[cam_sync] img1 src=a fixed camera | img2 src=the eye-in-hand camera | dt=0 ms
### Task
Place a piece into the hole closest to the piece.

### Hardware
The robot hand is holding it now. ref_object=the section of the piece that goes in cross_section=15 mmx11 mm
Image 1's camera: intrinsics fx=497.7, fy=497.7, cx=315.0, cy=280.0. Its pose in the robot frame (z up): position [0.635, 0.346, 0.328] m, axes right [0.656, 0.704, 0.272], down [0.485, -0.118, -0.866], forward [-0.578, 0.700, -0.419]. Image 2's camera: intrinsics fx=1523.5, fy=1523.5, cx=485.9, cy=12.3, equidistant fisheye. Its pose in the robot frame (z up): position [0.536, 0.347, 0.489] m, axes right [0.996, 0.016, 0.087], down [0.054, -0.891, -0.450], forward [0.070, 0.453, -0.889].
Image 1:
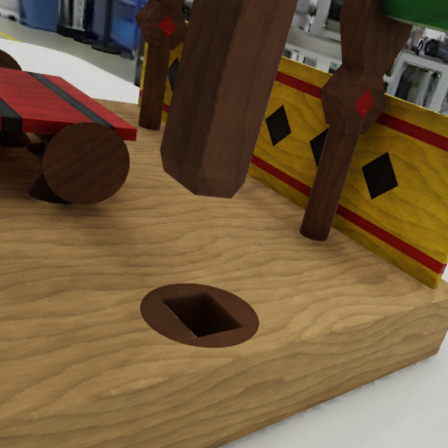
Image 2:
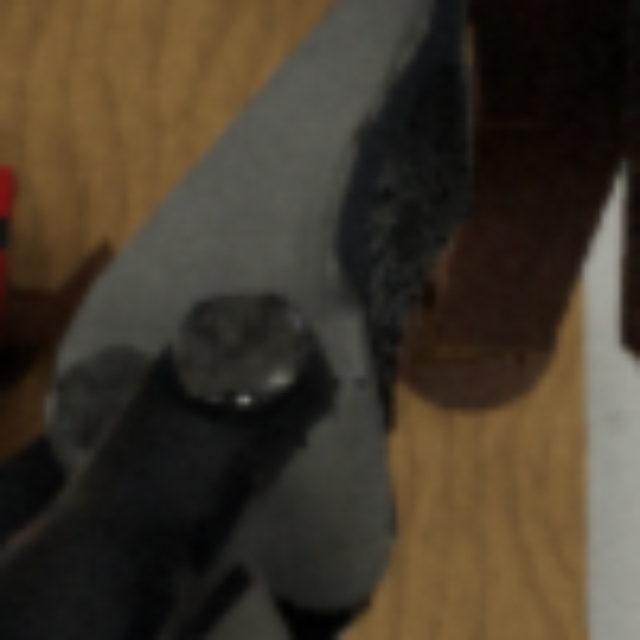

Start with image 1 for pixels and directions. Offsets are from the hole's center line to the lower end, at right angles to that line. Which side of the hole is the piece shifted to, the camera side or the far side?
The camera side, 5.2 mm.

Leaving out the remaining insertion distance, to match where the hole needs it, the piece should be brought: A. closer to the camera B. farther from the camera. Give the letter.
B

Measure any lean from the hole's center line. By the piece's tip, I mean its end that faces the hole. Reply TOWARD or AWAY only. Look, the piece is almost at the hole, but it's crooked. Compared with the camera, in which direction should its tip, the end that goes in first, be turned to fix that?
AWAY

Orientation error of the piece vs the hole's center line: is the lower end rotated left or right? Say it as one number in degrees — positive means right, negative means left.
-3.9
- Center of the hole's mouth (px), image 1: [201, 312]
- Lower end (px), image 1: [197, 185]
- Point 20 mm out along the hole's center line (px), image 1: [217, 237]
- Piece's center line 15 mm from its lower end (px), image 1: [216, 110]
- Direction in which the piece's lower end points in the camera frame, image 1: [-0.33, 0.87, 0.36]
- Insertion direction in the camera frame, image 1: [-0.27, 0.87, 0.42]
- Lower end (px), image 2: [491, 319]
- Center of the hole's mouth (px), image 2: [469, 324]
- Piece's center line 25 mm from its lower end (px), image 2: [511, 245]
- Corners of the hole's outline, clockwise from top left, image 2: [418, 284], [521, 288], [520, 363], [416, 359]
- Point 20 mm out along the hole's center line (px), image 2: [480, 287]
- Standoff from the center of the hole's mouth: 32.3 mm
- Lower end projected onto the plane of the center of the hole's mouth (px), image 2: [472, 375]
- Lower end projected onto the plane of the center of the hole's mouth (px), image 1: [172, 320]

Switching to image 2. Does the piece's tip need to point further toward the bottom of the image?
No

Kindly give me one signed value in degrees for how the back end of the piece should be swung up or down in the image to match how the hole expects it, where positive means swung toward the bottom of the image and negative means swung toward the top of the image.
+4.8°

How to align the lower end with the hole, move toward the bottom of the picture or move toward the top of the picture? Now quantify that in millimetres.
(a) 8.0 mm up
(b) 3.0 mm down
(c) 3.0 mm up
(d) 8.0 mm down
a

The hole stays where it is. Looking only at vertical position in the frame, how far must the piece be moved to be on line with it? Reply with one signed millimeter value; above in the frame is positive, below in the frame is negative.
+8.0 mm
